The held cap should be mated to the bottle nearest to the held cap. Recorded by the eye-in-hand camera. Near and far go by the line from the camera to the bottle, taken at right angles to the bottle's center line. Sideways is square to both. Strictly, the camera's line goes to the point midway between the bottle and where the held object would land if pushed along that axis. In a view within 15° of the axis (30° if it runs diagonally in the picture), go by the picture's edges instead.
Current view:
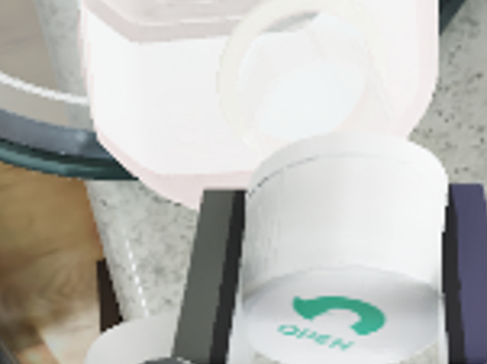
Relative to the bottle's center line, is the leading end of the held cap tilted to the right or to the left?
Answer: Right

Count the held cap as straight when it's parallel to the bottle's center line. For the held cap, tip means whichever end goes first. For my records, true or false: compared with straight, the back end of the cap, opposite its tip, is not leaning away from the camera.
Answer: False

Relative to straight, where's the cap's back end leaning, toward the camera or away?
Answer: It's leaning away from the camera.

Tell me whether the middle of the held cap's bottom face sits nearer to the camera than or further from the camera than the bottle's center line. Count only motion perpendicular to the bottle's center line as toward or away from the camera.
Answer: Further

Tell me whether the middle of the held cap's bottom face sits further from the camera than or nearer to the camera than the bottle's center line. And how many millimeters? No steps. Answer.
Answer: 2.8 mm further

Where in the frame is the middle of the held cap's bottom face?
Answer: (347, 190)

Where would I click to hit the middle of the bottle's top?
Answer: (324, 127)

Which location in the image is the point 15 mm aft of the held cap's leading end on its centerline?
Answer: (346, 275)

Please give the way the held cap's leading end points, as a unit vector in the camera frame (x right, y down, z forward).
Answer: [0.03, -0.73, 0.68]

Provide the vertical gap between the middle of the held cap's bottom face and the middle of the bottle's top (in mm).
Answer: 16.7

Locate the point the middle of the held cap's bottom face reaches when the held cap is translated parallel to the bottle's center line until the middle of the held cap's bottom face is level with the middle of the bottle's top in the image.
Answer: (325, 143)

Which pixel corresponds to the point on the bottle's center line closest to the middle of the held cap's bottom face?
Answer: (347, 173)
